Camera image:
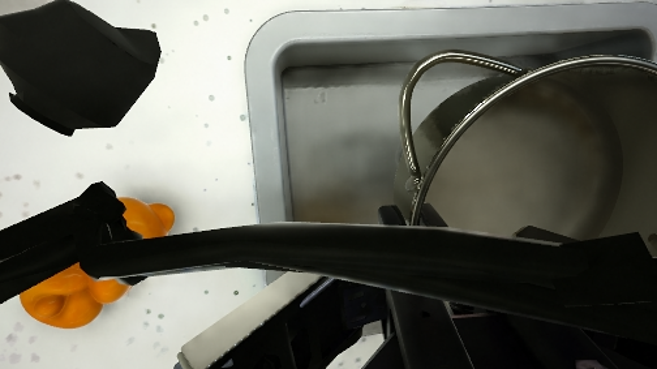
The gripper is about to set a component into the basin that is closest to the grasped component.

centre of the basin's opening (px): (476, 179)
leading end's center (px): (495, 184)
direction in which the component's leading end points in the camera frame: [-0.07, -0.29, 0.95]
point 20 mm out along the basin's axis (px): (497, 187)
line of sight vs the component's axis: 32°
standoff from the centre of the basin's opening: 16.5 mm
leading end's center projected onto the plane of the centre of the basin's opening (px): (478, 177)
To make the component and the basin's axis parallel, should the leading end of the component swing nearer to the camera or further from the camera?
nearer
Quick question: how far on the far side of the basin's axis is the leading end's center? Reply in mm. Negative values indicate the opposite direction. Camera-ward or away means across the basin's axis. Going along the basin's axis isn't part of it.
+0.6
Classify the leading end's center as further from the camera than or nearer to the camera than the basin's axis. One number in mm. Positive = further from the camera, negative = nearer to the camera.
+0.6
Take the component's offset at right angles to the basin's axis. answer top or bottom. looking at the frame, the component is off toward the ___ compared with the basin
top
